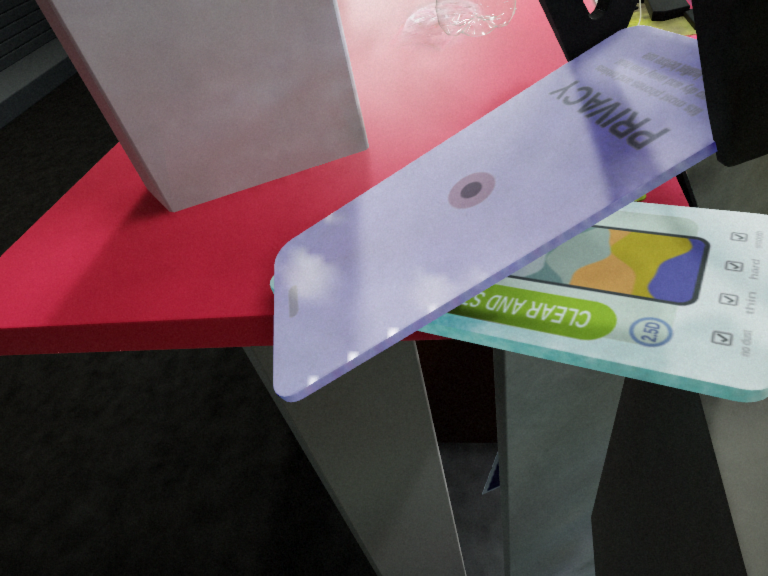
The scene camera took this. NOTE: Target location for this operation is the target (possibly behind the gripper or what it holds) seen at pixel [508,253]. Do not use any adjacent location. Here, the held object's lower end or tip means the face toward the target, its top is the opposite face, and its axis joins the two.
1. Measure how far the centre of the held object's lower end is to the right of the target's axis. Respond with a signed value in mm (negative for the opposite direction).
-9

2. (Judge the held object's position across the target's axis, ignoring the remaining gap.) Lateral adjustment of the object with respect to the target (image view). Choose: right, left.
Right

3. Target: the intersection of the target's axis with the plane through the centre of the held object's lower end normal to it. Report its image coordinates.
(507, 184)

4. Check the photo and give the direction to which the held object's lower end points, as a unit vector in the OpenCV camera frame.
[0.48, 0.59, 0.65]

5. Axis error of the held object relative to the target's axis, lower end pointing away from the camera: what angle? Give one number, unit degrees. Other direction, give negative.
6

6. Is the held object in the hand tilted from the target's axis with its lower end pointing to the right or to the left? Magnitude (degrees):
right, 18°

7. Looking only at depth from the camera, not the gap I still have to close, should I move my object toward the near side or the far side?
Toward the far side.

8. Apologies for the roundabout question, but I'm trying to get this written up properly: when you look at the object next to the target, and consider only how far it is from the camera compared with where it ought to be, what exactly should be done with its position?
Move it farther from the camera

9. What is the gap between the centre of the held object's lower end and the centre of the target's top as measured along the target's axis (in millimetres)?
28 mm

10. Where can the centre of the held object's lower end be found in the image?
(476, 199)

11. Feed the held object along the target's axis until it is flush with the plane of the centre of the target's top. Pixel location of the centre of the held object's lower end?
(481, 267)

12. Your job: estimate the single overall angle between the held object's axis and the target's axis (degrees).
19°
